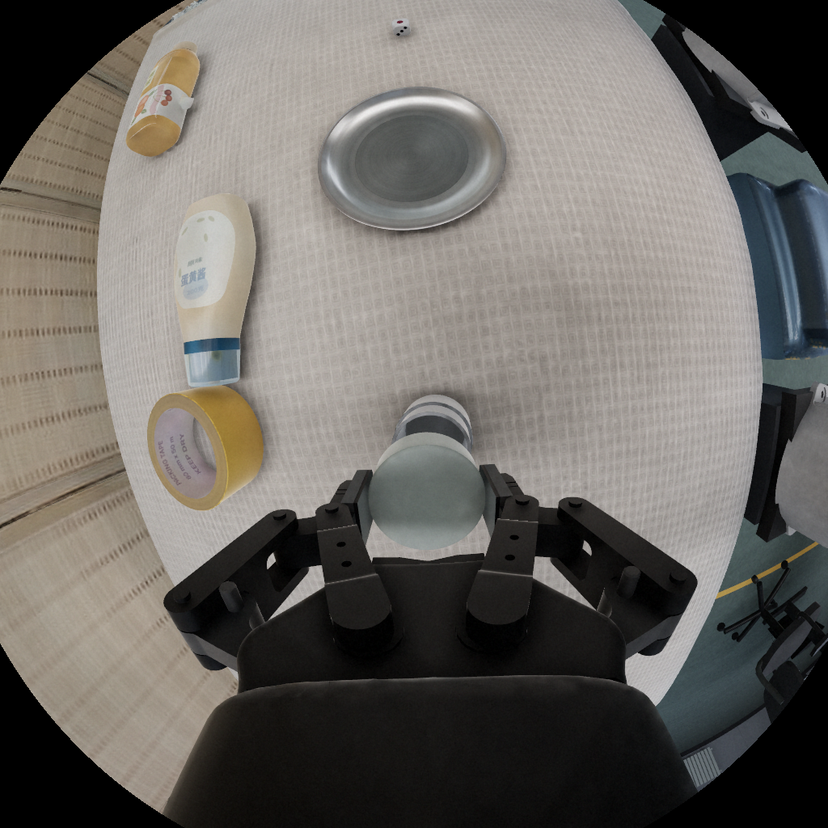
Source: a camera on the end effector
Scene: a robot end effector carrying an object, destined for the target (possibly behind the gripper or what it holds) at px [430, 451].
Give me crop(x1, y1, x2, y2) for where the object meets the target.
crop(330, 340, 510, 520)
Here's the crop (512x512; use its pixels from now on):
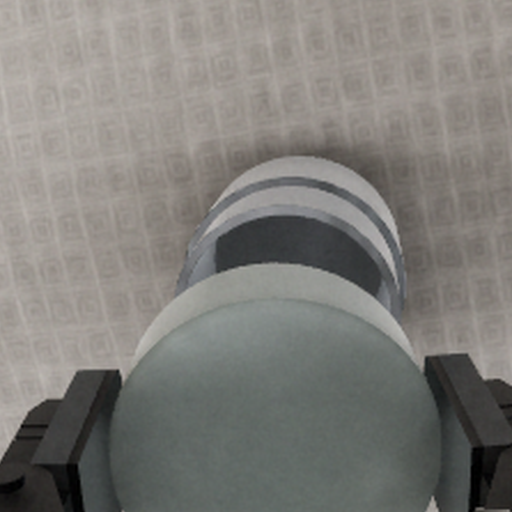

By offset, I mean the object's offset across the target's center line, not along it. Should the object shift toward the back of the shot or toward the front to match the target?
Toward the front

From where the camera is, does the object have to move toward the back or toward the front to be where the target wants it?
front

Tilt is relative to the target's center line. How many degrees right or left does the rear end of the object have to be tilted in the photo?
5.2° left.

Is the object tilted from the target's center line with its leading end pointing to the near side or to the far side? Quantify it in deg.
Far side, 1.8 deg
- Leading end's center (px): (274, 405)
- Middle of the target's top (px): (286, 317)
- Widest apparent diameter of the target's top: 230 px
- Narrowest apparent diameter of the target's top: 213 px
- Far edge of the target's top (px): (263, 420)
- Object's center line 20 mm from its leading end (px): (275, 456)
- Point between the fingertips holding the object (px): (275, 425)
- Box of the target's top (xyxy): [174, 207, 398, 420]
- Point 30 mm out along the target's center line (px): (273, 374)
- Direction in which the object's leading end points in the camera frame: [0.03, -0.19, 0.98]
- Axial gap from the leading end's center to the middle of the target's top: 23.8 mm
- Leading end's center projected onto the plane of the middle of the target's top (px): (284, 357)
